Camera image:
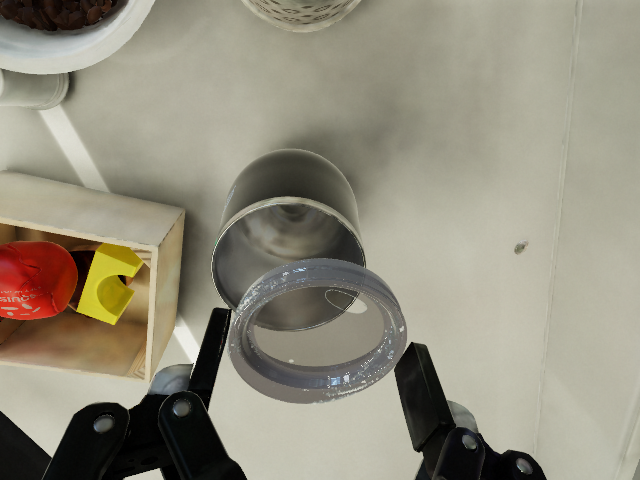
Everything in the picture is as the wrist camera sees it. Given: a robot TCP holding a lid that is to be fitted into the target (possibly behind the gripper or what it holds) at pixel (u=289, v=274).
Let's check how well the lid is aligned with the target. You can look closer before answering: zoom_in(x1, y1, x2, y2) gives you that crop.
zoom_in(210, 100, 520, 410)
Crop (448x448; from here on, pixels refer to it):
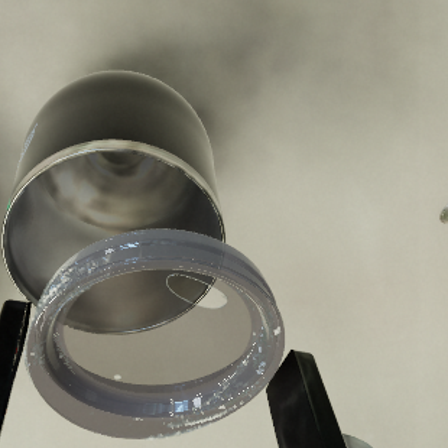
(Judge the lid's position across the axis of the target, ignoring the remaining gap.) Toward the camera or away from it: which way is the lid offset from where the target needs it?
Away
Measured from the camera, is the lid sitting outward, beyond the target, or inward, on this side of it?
Outward
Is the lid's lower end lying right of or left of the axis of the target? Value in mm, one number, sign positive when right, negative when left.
13.4
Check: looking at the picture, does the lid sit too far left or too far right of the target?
Too far right
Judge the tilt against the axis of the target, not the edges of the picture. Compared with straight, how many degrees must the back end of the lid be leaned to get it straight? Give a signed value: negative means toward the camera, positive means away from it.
-6°
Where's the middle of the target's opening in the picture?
(115, 251)
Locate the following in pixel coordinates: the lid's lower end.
(155, 317)
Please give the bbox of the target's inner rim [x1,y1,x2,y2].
[6, 152, 222, 330]
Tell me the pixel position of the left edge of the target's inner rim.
(5, 253)
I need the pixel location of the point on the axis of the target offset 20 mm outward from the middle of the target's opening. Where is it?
(113, 287)
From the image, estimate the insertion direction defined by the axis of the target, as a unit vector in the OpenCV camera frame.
[-0.05, -0.48, 0.88]
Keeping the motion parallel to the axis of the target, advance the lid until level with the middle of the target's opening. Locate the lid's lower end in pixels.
(152, 271)
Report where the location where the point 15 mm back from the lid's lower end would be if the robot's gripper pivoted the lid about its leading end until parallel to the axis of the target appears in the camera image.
(157, 351)
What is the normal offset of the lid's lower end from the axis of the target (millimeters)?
16.2 mm
